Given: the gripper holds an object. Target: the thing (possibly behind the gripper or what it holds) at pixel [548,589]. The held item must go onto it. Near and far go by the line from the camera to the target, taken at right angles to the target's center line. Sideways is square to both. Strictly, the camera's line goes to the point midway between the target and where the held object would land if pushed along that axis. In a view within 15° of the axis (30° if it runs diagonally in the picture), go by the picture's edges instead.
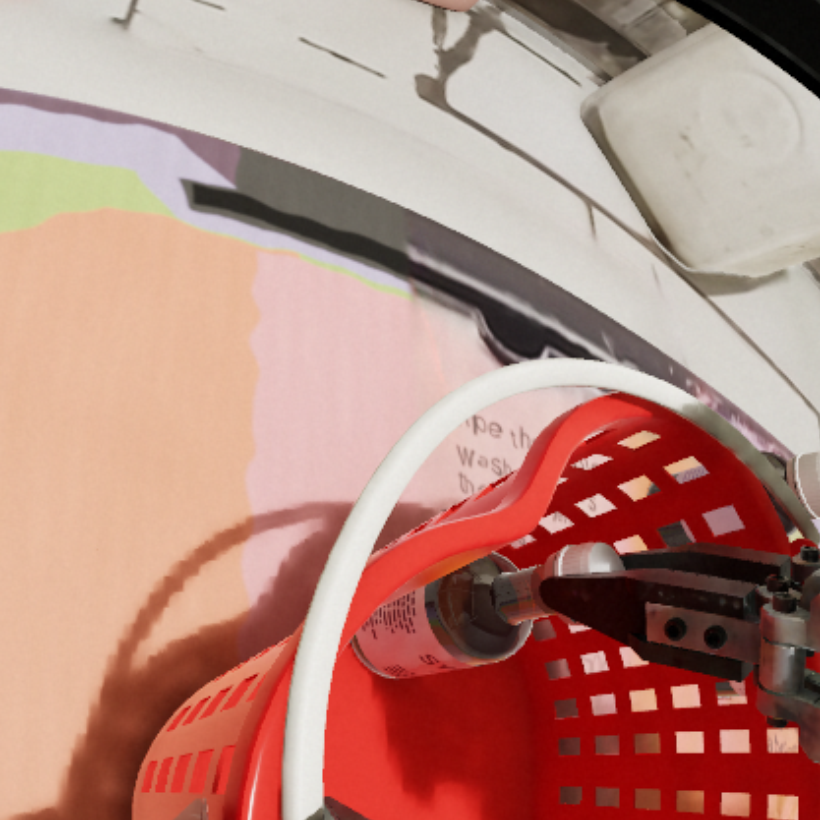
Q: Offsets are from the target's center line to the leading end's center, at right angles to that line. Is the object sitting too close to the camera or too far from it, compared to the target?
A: Too far

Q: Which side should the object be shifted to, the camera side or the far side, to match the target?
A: The camera side, 4.4 mm.

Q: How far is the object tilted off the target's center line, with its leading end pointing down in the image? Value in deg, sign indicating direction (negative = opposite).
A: 1

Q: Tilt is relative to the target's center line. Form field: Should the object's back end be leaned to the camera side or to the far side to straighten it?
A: The back end should be leaned 8° to the camera side.
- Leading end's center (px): [565, 589]
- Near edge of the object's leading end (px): [545, 593]
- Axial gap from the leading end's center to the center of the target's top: 2.4 mm
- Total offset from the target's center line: 4.5 mm
